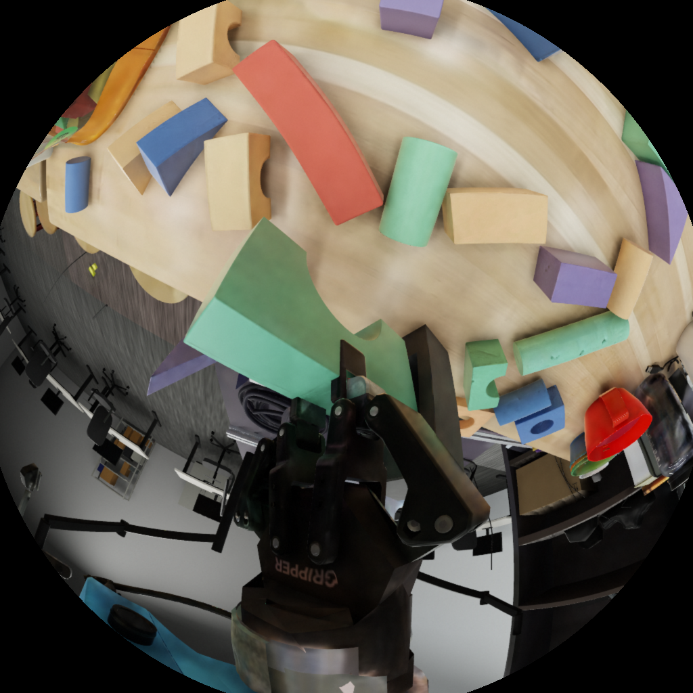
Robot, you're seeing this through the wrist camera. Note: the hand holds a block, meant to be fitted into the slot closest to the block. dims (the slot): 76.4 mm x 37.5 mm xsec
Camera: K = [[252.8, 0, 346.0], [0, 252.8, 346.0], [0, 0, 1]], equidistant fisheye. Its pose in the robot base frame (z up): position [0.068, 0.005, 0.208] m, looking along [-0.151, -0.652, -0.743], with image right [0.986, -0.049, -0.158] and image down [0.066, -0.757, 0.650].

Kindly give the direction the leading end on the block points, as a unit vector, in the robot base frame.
[0.59, -0.77, -0.24]
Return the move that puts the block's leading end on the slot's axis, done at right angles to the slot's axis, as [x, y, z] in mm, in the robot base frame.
[-0.2, -0.2, 0.2]
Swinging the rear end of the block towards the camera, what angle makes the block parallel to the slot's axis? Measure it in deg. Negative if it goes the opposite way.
-14
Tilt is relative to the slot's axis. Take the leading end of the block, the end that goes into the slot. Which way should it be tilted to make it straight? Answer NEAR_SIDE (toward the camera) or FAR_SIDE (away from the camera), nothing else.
NEAR_SIDE
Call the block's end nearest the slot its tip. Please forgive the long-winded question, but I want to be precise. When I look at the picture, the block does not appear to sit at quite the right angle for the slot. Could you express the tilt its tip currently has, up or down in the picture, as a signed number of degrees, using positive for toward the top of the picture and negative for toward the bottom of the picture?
+5°
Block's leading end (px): (393,386)
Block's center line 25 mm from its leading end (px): (375,374)
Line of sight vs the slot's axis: 51 degrees
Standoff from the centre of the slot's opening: 0.0100 m
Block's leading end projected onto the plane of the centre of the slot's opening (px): (400,392)
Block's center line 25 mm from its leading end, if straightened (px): (373,368)
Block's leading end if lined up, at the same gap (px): (392,386)
